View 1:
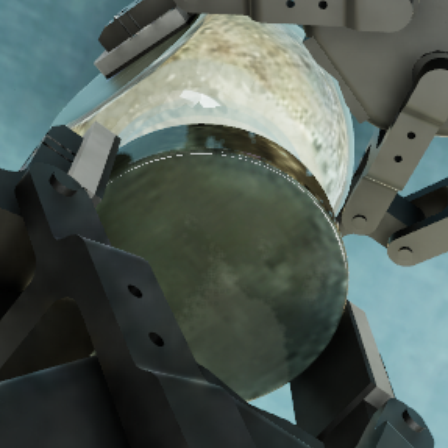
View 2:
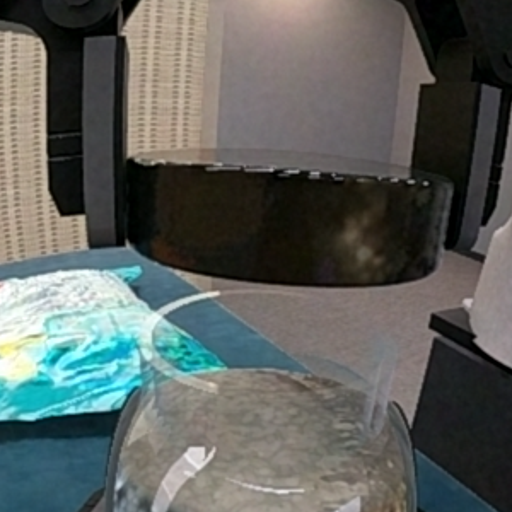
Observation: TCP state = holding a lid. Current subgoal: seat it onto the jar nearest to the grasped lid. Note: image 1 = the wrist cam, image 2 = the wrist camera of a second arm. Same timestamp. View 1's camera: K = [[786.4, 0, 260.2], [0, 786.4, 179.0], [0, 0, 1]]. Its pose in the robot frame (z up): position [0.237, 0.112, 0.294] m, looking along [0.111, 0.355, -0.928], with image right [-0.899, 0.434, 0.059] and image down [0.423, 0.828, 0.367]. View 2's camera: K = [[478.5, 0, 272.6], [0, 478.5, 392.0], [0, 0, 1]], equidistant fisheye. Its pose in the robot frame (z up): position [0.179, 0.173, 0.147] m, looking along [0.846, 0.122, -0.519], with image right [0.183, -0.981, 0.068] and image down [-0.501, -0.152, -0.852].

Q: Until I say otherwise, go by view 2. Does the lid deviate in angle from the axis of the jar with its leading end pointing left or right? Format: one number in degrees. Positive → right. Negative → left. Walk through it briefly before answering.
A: Leading end at [285, 238]
10 mm back along its center line: [288, 192]
If it were straight, that would be at [289, 192]
The difference has a component of 0.2 px left
At about 4.91 px/mm, that's 0.2 / 4.91 = 0.0 mm
Its rear end leans asin(0.0 / 10) = 0° that way
=> 0
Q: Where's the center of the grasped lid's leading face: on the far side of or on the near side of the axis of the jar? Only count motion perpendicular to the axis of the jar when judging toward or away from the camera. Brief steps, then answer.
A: View 2: leading end at [285, 238], jar at [268, 331]
View 1: leading end at [202, 252], jar at [202, 223]
Let g be the gap along the axis, d the offset away from view 2's camera, and s the offset to the right in view 2
s ≈ 2.1 mm
In view 2 it looks 20.0 mm out along the axis: 0.91 g + 0.41 d = 20.0
In view 1 it looks 0.3 mm across the axis (right is positive): -0.79 d - 0.61 s = 0.3
Solving: g = 22.9 mm, d = -2.0 mm
=> near side
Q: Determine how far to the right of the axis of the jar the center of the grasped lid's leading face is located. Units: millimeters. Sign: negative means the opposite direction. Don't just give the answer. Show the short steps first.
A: Leading end at [285, 238], jar at [268, 331]
Gap along the axis ≈ 22.8 mm
Pushed straight on, it lands at [277, 335]
Its miss has a component of 9.1 px right
Scale that way ≈ 4.35 px/mm
Offset = 9.1 / 4.35 = 2.1 mm
=> 2.1
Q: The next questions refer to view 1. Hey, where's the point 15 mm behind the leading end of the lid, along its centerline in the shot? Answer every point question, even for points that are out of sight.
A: [202, 283]
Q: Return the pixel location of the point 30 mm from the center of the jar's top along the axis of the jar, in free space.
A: [201, 278]
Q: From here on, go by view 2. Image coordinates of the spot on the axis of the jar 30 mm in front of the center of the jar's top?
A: [278, 202]
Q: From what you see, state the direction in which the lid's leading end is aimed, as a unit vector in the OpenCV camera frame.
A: [-0.06, 0.85, 0.52]
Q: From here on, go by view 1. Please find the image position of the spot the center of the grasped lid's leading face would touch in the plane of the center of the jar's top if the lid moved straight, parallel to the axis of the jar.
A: [203, 214]
